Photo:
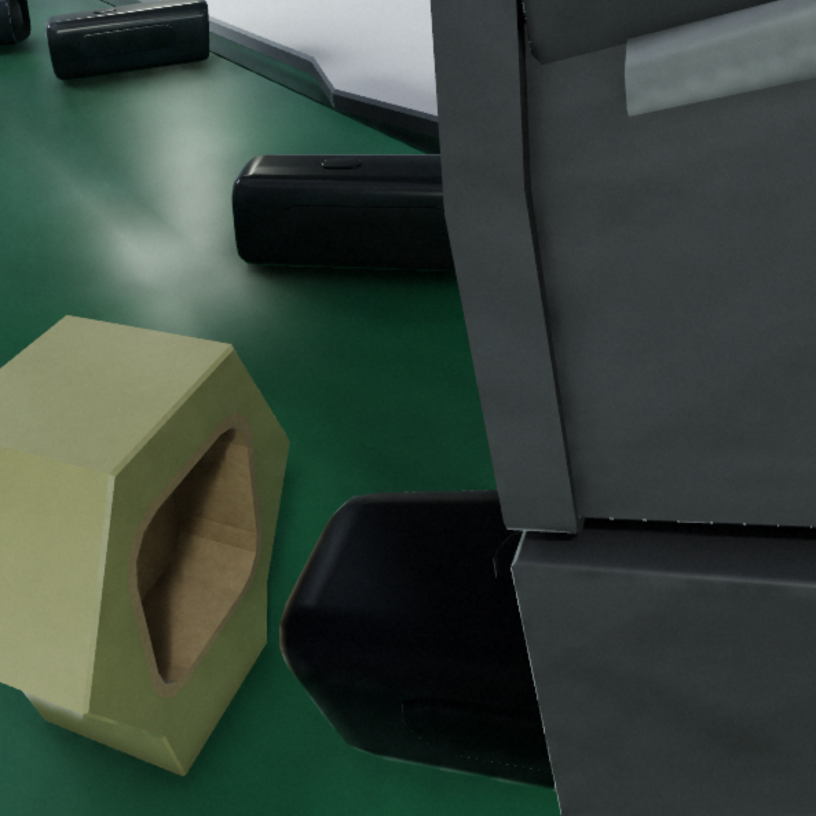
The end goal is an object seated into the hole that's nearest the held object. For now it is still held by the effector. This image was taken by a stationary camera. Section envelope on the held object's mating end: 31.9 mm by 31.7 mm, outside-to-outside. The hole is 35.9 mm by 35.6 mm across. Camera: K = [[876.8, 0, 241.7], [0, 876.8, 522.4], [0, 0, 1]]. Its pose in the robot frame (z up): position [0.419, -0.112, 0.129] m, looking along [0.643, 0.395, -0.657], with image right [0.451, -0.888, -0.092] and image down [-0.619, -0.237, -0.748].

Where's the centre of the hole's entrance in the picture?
[204, 556]
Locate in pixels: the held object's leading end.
[339, 620]
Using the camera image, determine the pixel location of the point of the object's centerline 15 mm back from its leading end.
[429, 628]
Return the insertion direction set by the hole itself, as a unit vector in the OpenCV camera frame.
[-0.89, -0.24, 0.39]
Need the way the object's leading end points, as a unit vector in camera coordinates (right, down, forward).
[-0.78, 0.00, 0.62]
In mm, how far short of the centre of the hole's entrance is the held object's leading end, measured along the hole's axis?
25.6 mm
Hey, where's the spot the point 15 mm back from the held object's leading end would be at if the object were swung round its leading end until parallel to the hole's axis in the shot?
[435, 650]
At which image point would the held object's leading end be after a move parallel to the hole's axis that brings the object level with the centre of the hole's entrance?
[192, 576]
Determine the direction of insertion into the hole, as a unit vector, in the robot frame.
[0.00, 1.00, 0.00]
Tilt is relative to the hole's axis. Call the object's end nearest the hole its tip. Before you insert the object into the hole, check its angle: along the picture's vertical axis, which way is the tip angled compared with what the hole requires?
Down
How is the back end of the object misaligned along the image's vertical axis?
Tilted up
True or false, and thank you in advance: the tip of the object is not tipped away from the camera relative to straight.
False
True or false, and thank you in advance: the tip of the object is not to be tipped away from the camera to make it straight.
True
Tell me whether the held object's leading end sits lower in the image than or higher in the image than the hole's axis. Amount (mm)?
3.8 mm lower
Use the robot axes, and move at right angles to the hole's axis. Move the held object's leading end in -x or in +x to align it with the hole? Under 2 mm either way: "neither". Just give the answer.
+x
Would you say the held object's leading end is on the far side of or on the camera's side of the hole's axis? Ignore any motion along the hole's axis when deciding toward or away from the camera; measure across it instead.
camera's side
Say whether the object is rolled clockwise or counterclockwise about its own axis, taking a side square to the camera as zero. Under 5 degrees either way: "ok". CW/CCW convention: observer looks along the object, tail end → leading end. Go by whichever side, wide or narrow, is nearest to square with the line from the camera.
clockwise
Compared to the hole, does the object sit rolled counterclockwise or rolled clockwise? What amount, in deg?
10 degrees counterclockwise
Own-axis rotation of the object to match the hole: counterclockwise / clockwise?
clockwise
